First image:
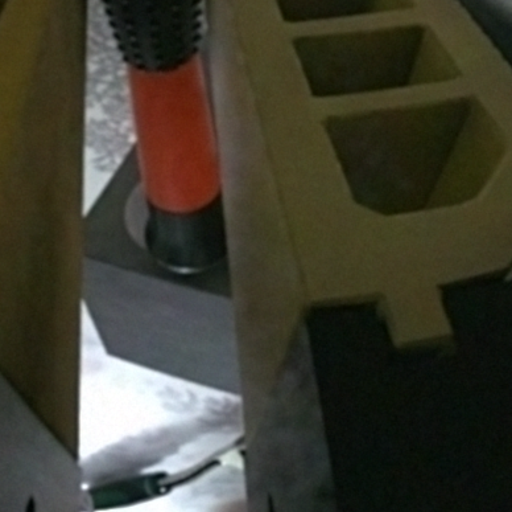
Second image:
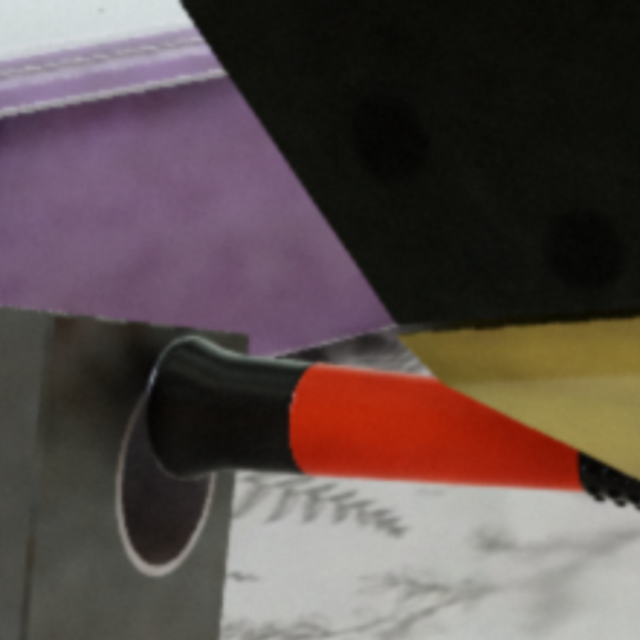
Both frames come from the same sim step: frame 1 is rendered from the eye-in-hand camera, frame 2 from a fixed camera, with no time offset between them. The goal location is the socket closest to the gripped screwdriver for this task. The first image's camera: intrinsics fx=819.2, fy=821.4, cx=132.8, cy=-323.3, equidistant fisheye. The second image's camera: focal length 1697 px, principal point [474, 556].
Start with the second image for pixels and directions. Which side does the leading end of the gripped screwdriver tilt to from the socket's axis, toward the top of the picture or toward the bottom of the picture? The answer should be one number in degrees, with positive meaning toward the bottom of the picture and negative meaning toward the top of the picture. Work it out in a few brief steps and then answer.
Leading end at [176, 407]
30 mm back along its center line: [426, 429]
If it were straight, that would be at [431, 440]
The difference has a component of 9.9 px toward the top of the picture
At about 9.54 px/mm, that's 9.9 / 9.54 = 1.0 mm
Its back end leans asin(1.0 / 30) = 2° that way, so its leading end points toward the bottom of the picture
=> 2
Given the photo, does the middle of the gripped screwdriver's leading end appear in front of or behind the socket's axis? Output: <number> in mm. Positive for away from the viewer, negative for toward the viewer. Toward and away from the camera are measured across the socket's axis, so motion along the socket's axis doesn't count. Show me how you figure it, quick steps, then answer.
The second image: leading end at [176, 407], socket at [169, 472]
The first image: leading end at [191, 237], socket at [191, 207]
Let g be the gap along the axis, d the offset away from the second image's camera, and s the offset downward in the second image
s ≈ -7.3 mm
In the second image it looks -0.2 mm out along the axis: 0.89 g + 0.46 d + 0.01 s = -0.2
In the first image it looks -1.0 mm across the axis (right is positive): -0.8 d + 0.61 s = -1.0
Solving: g = 2.1 mm, d = -4.3 mm
=> -4.3
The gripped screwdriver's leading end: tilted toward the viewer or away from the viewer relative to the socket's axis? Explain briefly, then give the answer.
If it were straight, the gripped screwdriver would be seen about 63° from end-on
It's seen about 59° from end-on
Its back end leans 63 - 59 = 4° toward the viewer, so its leading end points away from the viewer
=> away
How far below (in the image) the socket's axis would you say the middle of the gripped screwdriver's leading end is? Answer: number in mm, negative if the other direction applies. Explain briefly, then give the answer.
Leading end at [176, 407], socket at [169, 472]
Gap along the axis ≈ 2.1 mm
Pushed straight in, it lands at [160, 405]
Its miss has a component of 65.0 px toward the top of the picture
Scale that way ≈ 8.91 px/mm
Offset = 65.0 / 8.91 = 7.3 mm
=> -7.3
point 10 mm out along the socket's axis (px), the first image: [183, 173]
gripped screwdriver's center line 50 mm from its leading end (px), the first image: [158, 38]
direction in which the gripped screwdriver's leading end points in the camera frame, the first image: [0.13, 0.94, 0.31]
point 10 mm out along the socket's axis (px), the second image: [249, 483]
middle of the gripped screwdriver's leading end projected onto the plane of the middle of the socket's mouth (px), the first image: [193, 243]
